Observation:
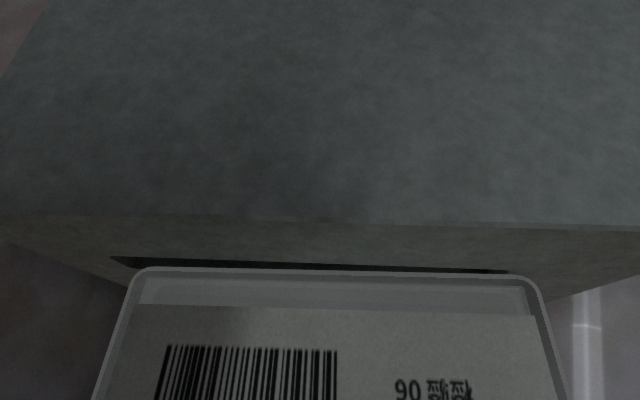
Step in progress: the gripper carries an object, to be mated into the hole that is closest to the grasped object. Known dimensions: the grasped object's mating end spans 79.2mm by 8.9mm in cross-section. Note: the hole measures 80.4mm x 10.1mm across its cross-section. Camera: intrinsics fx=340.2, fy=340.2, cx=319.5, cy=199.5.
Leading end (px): (330, 274)
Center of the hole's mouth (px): (303, 269)
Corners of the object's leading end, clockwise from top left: (139, 261), (533, 272), (513, 286), (159, 275)
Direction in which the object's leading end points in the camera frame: [0.04, -0.85, 0.52]

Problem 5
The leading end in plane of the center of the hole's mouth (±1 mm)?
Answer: Yes
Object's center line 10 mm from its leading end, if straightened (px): (328, 325)
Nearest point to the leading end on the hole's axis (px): (303, 273)
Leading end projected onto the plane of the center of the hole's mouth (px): (330, 269)

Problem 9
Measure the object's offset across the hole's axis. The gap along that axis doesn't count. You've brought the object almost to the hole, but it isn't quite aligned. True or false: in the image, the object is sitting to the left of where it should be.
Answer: False

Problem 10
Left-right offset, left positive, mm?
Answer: -5.6 mm

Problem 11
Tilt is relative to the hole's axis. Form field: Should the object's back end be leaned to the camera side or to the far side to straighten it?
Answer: The back end should be leaned 5° to the far side.

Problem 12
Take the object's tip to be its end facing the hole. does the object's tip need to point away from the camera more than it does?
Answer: no

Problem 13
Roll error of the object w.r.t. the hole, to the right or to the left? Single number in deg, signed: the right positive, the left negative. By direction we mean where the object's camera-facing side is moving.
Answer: 0
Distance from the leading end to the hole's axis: 5.6 mm
